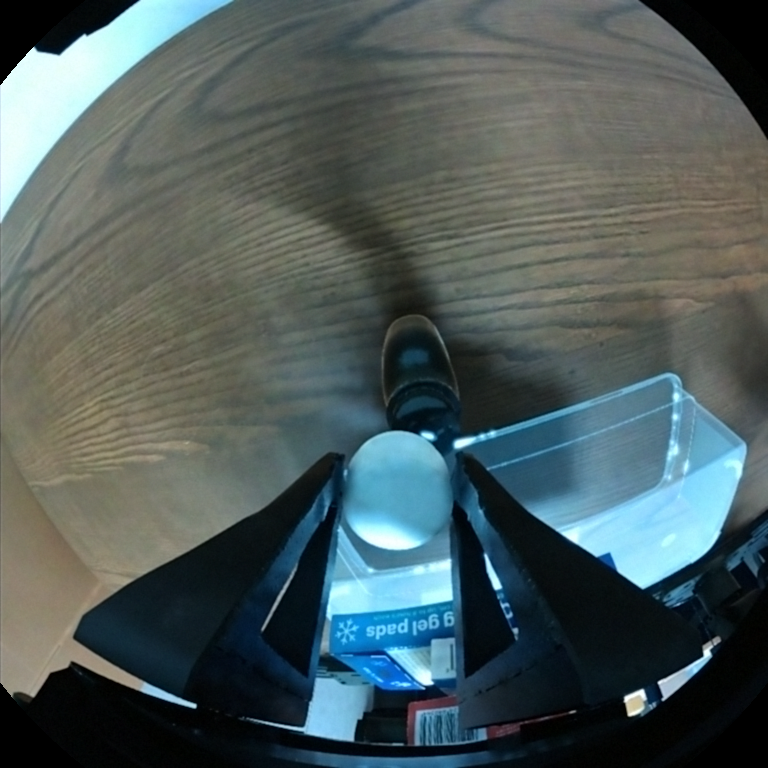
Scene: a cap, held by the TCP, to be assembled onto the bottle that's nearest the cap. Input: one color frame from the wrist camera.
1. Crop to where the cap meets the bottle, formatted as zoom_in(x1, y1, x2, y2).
zoom_in(320, 390, 530, 600)
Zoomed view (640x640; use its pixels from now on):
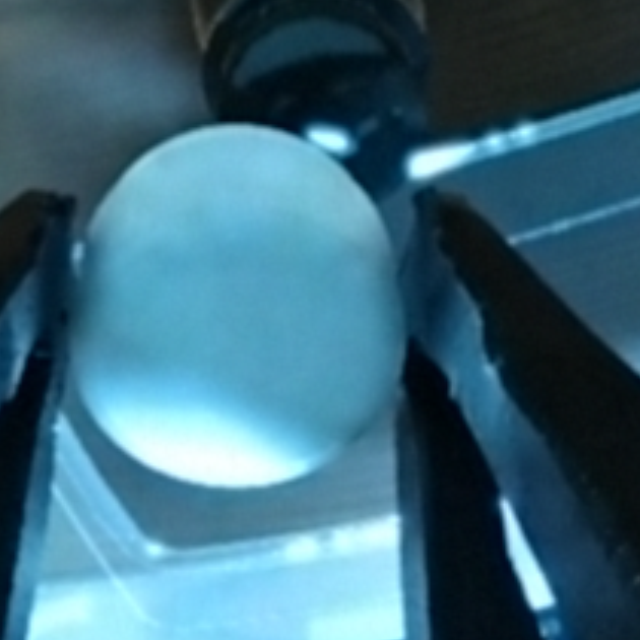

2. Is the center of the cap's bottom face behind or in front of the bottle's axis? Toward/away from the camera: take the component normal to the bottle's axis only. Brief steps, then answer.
Leading end at (236, 254), bottle at (322, 134)
Gap along the axis ≈ 15.8 mm
Pushed straight on, it lands at (239, 175)
Its miss has a component of 37.6 px away from the viewer
Scale that way ≈ 7.41 px/mm
Offset = 37.6 / 7.41 = 5.1 mm
So: Behind

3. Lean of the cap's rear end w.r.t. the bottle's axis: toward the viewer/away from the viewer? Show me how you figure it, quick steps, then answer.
If it were straight, the cap would be seen about 36° from end-on
It's seen about 26° from end-on
Its rear end leans 36 - 26 = 10° toward the viewer, so its leading end points away from the viewer
So: Toward

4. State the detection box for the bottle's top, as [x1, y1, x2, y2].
[216, 39, 427, 221]

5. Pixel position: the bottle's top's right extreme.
(427, 130)

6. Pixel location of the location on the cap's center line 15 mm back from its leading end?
(237, 326)

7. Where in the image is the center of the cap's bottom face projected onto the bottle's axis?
(330, 211)

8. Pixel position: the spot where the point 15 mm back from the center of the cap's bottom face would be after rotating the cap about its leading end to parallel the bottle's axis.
(232, 349)
